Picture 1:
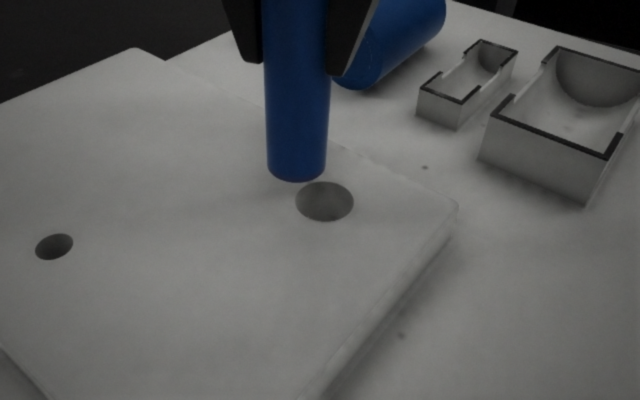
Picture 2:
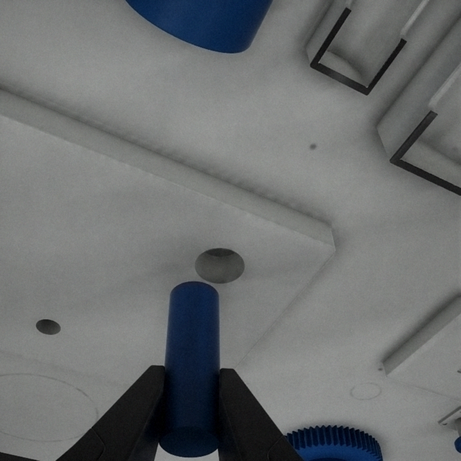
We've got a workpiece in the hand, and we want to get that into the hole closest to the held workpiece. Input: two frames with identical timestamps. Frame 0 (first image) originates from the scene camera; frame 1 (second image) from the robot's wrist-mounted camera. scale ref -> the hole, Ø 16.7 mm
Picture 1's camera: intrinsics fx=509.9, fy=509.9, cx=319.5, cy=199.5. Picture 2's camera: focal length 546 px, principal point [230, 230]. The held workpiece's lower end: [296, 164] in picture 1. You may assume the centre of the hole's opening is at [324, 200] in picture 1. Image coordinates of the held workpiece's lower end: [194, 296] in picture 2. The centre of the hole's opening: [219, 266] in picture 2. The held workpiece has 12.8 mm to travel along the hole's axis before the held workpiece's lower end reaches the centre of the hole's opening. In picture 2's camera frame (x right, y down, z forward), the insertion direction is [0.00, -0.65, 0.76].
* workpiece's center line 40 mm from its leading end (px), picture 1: [296, 23]
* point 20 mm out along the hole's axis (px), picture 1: [326, 144]
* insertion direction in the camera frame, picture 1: [-0.03, 0.73, 0.68]
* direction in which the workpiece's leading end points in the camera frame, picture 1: [-0.03, 0.72, 0.70]
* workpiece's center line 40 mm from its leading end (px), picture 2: [189, 409]
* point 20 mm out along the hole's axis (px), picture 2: [218, 311]
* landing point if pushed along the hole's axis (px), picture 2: [196, 268]
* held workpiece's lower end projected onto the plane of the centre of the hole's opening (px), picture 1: [296, 198]
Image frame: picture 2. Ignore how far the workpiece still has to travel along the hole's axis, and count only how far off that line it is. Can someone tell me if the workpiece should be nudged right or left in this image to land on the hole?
It should be nudged right.
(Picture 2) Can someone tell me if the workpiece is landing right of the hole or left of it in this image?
It's landing left of it.
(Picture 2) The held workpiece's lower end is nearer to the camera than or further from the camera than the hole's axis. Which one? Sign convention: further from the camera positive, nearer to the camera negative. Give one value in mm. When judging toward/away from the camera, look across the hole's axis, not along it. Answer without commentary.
1.5
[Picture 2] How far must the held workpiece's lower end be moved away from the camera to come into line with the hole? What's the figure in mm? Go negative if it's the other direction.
-1.5
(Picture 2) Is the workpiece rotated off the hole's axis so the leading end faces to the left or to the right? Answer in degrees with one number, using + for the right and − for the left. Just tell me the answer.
-1
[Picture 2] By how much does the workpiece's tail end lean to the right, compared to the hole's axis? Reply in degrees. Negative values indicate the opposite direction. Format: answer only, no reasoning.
1
